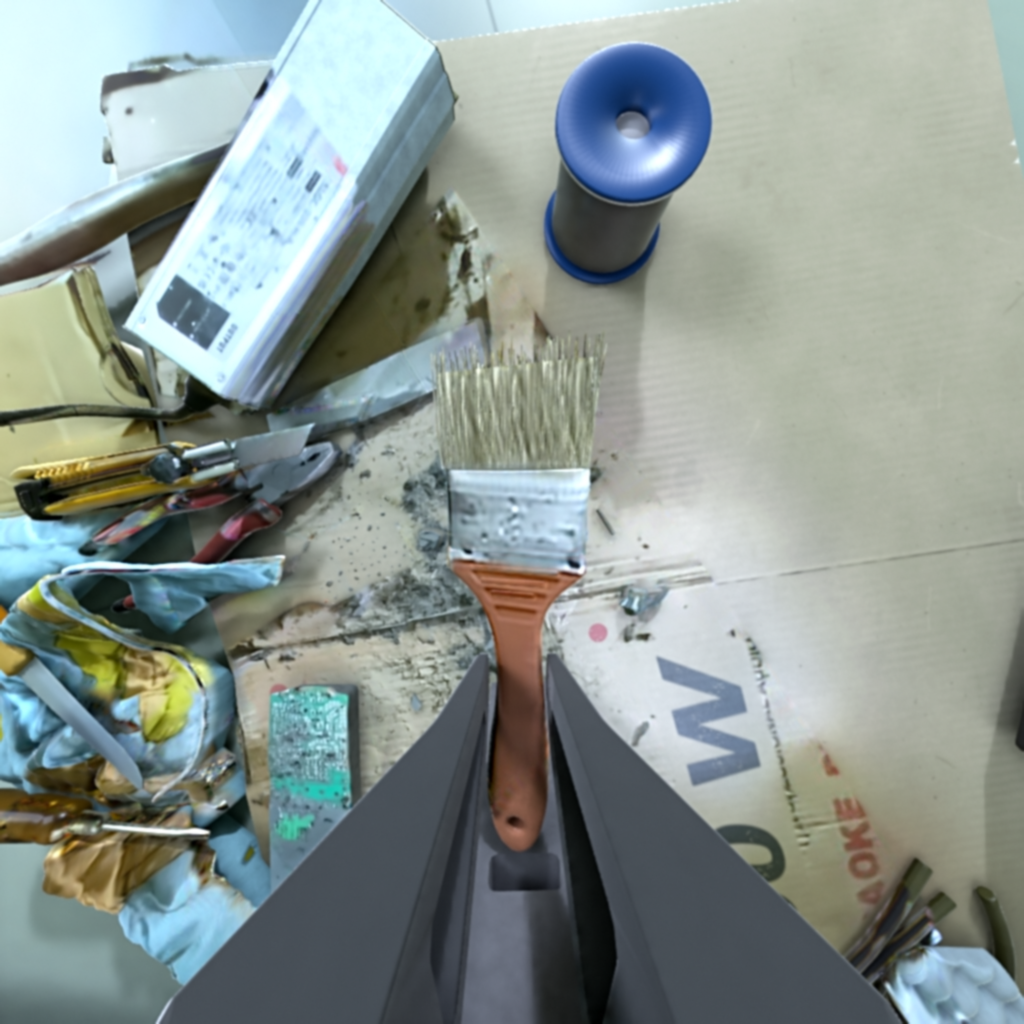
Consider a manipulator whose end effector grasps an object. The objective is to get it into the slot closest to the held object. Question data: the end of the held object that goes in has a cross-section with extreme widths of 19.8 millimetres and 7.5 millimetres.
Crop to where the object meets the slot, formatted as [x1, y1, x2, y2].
[280, 590, 630, 940]
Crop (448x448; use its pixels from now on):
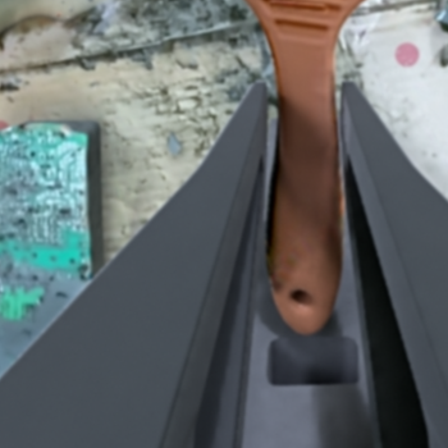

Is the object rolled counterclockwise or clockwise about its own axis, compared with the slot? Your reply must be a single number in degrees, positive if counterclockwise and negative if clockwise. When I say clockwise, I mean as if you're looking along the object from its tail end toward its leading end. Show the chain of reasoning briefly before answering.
Across its leading end, its midline runs from x=291, y=318 to x=318, y=324
Matched to the slot, that would run from x=291, y=321 to x=318, y=321
So it's rolled about 13° clockwise
Answer: -13

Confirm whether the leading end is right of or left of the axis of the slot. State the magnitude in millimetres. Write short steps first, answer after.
Leading end at x=304, y=321, slot at x=313, y=360
Gap along the axis ≈ 4.5 mm
Pushed straight in, it lands at x=305, y=338
Its miss has a component of 7.7 px left
Scale that way ≈ 3.89 px/mm
Offset = 7.7 / 3.89 = 2.0 mm
Answer: 2.0 mm left

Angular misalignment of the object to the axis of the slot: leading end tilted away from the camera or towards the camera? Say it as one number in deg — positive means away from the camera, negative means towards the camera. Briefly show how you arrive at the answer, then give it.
If it were straight, the object would be seen about 44° from end-on
It's seen about 35° from end-on
Its tail end leans 44 - 35 = 9° towards the camera, so its leading end points away from the camera
Answer: 9

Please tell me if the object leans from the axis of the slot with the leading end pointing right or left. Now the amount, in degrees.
1° left

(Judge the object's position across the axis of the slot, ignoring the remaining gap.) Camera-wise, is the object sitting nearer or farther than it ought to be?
farther

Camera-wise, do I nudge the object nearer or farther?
nearer

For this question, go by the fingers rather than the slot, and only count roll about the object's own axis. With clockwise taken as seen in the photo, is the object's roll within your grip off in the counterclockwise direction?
No

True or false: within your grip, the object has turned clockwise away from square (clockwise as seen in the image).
True
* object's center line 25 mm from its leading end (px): x=304, y=241
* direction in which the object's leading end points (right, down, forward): [0.01, 0.98, 0.17]
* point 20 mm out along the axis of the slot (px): x=311, y=280
